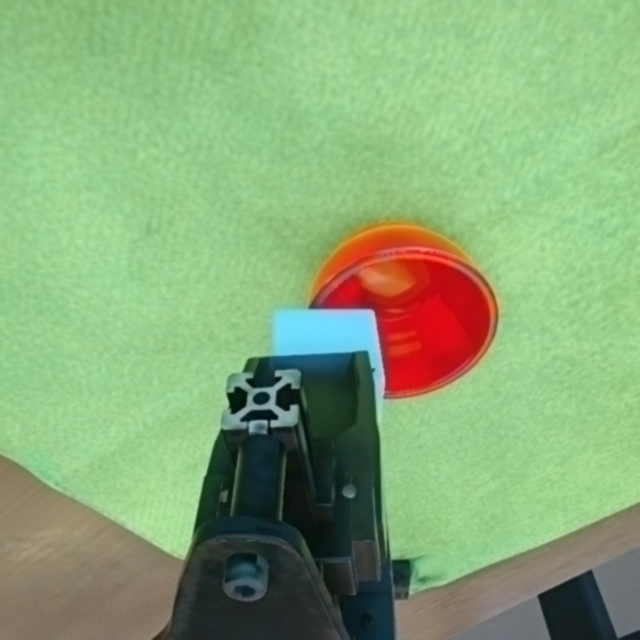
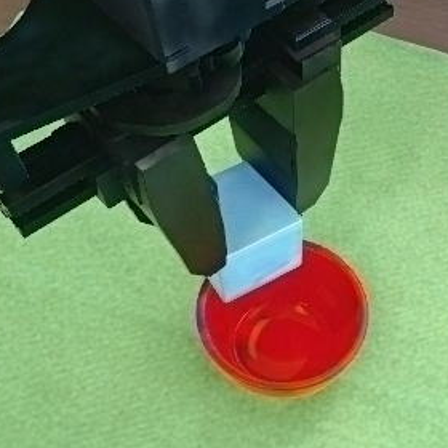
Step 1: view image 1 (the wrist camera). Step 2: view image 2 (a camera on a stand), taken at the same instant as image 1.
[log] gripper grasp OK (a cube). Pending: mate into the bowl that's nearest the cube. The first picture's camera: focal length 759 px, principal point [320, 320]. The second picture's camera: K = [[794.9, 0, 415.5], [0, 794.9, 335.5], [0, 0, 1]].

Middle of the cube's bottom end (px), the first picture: [321, 346]
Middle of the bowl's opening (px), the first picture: [401, 331]
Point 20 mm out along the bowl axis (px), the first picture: [414, 391]
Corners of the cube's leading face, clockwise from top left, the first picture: [272, 307], [374, 307], [365, 381], [272, 382]
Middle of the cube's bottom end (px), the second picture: [242, 253]
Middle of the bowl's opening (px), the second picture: [283, 310]
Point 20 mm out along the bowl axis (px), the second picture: [284, 275]
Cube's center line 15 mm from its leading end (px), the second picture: [239, 224]
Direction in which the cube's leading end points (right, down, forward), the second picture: [-0.14, 0.42, 0.90]
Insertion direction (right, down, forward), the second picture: [-0.16, 0.41, 0.90]
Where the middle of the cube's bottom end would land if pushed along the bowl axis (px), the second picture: [243, 259]
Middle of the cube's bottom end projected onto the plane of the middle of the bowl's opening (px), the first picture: [320, 337]

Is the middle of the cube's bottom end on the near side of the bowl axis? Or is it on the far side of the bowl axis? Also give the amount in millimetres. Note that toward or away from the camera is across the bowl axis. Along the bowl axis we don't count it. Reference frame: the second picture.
16 mm to the far side

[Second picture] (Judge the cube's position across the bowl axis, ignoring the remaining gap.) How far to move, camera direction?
16 mm toward the camera.

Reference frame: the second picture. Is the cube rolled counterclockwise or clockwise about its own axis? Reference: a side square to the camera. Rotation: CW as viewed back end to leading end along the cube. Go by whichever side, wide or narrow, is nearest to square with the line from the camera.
Counterclockwise

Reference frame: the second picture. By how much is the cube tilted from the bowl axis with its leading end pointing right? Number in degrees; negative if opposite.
1

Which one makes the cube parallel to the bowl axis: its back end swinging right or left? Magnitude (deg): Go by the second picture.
1° right

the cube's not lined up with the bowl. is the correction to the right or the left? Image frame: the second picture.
to the right

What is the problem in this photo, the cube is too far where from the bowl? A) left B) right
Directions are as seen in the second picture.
A
